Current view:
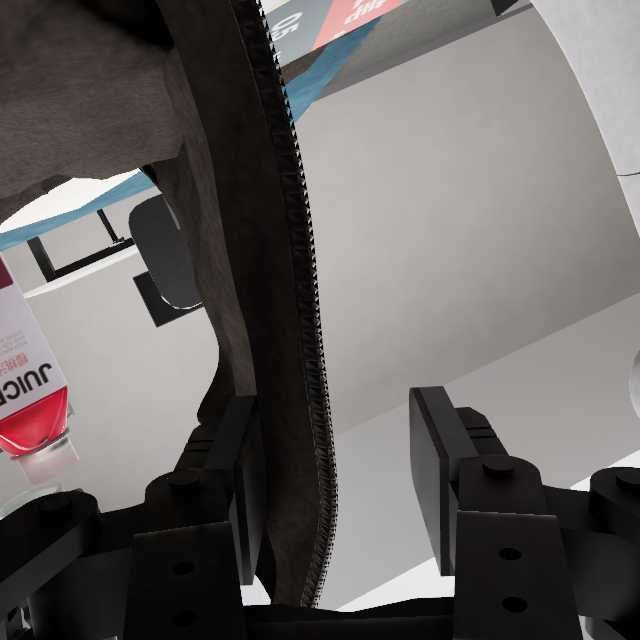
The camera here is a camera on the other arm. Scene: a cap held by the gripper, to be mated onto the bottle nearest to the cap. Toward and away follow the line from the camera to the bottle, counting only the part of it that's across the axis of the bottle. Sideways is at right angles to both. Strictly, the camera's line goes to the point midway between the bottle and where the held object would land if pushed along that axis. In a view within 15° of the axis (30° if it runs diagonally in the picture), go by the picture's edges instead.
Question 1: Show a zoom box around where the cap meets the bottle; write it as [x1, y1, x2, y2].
[0, 440, 130, 570]
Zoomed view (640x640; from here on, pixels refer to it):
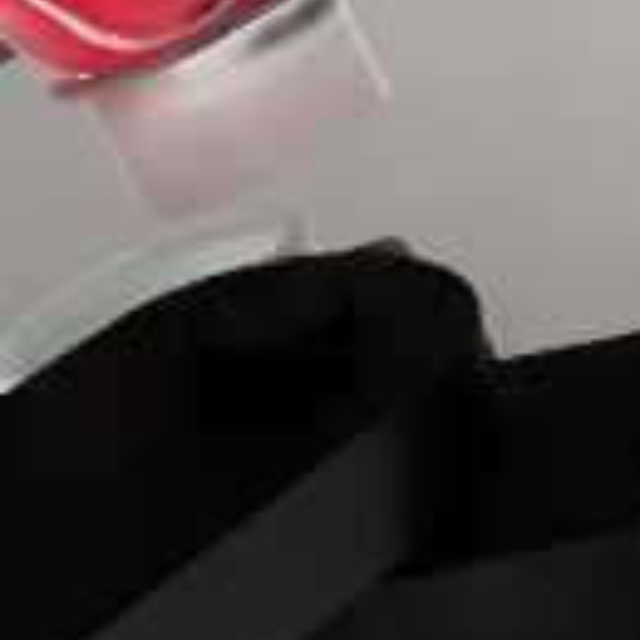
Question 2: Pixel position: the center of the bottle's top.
[267, 153]
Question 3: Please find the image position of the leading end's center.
[149, 288]
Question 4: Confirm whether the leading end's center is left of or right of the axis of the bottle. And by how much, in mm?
Left, 20 mm
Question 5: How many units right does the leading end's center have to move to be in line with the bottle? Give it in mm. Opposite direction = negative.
20
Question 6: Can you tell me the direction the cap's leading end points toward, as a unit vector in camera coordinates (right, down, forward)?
[-0.31, -0.93, -0.21]
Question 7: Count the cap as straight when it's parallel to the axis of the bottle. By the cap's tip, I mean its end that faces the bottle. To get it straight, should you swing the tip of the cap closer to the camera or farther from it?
farther
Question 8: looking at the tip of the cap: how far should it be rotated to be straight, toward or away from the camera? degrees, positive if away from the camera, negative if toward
+5.0°
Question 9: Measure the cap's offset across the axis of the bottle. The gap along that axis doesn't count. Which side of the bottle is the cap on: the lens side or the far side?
the lens side
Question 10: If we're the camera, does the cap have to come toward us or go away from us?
away from us
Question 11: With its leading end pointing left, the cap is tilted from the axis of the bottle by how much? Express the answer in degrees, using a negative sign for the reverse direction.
-3.7
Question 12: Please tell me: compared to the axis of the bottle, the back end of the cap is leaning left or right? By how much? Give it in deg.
Left, 3.7 deg
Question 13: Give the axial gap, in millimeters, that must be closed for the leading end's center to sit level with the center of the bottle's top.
6 mm
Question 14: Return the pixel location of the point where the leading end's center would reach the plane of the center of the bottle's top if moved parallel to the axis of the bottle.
[127, 247]
